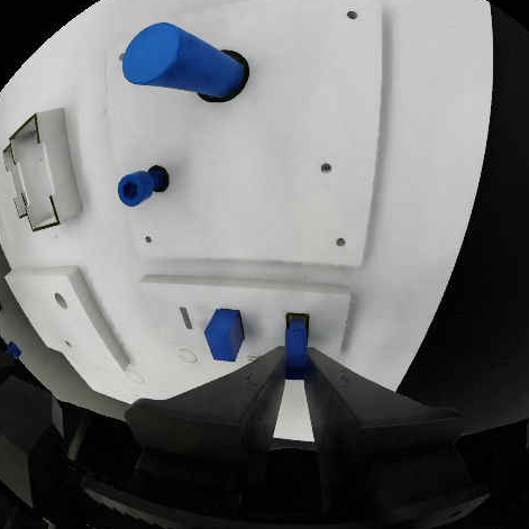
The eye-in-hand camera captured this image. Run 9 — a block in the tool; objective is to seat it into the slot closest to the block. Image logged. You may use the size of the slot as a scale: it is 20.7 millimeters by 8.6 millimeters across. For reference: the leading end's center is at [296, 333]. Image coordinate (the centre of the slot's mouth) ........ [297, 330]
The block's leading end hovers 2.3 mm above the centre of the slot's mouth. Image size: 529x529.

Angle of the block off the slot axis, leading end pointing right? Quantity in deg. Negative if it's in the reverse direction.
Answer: -5

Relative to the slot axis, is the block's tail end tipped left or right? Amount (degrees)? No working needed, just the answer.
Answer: right, 5 degrees

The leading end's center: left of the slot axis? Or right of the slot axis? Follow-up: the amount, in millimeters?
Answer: left, 0.4 mm

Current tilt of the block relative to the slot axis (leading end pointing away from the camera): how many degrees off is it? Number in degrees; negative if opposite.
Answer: 3

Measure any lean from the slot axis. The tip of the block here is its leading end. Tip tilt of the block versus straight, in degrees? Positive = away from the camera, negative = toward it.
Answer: +3°

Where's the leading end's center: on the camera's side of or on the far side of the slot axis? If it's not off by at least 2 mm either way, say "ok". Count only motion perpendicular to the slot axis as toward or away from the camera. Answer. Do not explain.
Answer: ok
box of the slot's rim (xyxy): [289, 314, 306, 344]
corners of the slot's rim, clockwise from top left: [289, 314], [306, 316], [304, 344], [289, 342]
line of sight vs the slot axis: 45 degrees
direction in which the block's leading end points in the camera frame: [0.02, -0.61, 0.79]
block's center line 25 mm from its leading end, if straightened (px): [289, 372]
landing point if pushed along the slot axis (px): [296, 330]
